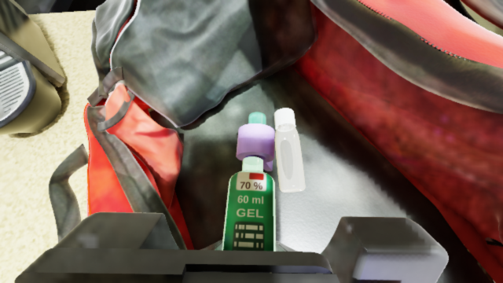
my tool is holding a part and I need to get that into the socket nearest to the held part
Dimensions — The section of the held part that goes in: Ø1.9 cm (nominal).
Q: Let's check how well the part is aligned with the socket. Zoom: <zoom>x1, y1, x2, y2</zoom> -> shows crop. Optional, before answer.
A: <zoom>200, 130, 300, 230</zoom>
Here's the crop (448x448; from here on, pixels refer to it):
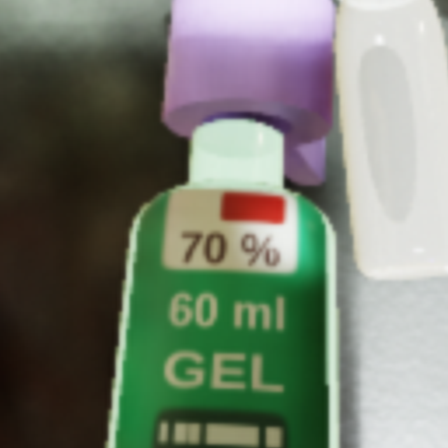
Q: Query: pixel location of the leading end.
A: (237, 140)
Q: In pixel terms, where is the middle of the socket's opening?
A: (247, 126)
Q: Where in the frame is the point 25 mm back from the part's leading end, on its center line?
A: (232, 257)
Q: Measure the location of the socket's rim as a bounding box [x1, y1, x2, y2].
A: [201, 111, 293, 139]
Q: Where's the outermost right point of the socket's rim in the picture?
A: (293, 128)
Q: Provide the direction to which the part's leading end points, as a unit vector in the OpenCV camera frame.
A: [0.05, -0.86, 0.51]
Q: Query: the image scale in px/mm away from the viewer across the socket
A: 1.4
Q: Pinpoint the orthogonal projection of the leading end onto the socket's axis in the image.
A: (246, 145)
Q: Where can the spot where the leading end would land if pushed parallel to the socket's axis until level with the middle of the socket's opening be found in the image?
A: (238, 120)
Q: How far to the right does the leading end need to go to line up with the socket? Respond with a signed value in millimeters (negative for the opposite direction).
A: 2
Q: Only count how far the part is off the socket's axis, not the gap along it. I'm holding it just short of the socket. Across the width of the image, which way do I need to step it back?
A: To the right.
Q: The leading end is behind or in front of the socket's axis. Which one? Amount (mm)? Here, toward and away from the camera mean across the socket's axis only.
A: Can't tell exactly from this view: probably between 13 mm in front and 2 mm in front. I'd look again from closer, or from another side.
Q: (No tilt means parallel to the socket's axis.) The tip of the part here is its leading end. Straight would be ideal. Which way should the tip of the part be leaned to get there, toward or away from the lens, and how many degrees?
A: Toward the lens, 9.0°
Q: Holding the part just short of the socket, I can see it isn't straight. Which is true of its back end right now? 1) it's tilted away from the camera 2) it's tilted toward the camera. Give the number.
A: 2
